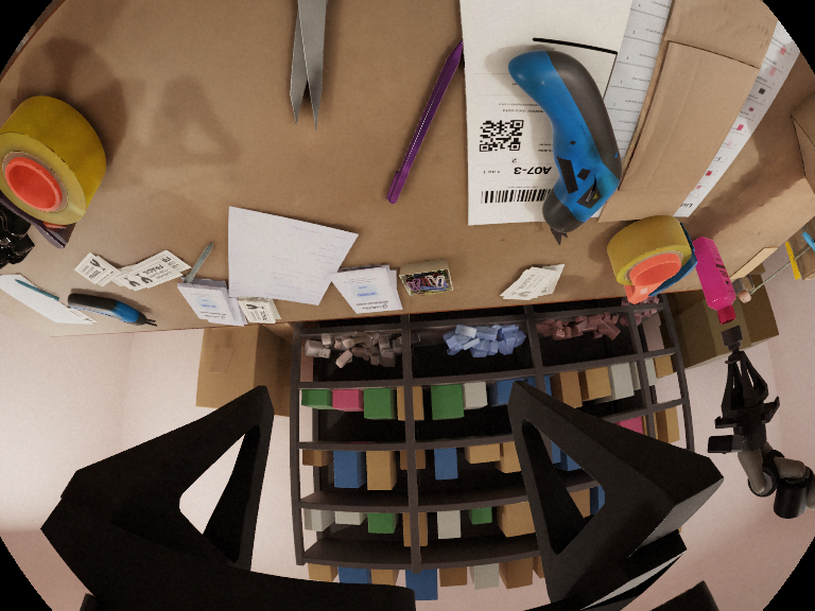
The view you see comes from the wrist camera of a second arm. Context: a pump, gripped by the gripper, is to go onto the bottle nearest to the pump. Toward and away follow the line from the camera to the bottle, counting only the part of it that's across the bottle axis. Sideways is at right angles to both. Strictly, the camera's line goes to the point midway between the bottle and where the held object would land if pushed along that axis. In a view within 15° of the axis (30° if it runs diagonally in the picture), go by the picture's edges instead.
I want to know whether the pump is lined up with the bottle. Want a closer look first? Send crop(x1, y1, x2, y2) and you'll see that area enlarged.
crop(660, 290, 770, 400)
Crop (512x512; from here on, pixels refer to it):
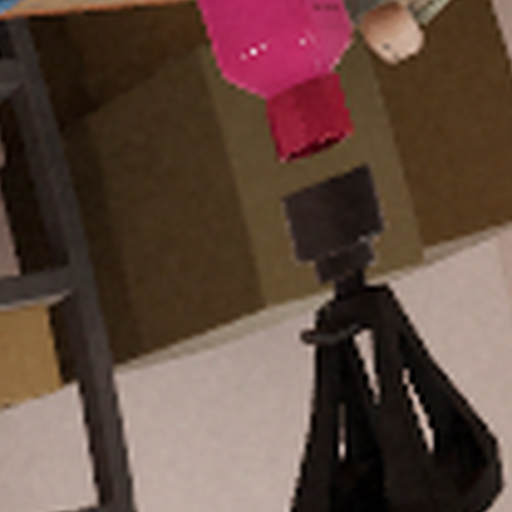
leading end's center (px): (325, 181)
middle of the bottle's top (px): (316, 147)
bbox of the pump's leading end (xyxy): [280, 163, 370, 198]
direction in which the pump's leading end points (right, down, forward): [-0.12, -0.94, 0.32]
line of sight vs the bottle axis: 82.5 degrees
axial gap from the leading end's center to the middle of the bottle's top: 11.3 mm
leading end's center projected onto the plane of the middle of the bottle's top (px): (316, 147)

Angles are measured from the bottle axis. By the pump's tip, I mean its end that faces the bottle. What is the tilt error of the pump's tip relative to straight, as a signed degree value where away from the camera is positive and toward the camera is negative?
-5.2°

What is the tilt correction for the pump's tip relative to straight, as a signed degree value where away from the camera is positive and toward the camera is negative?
+5.2°
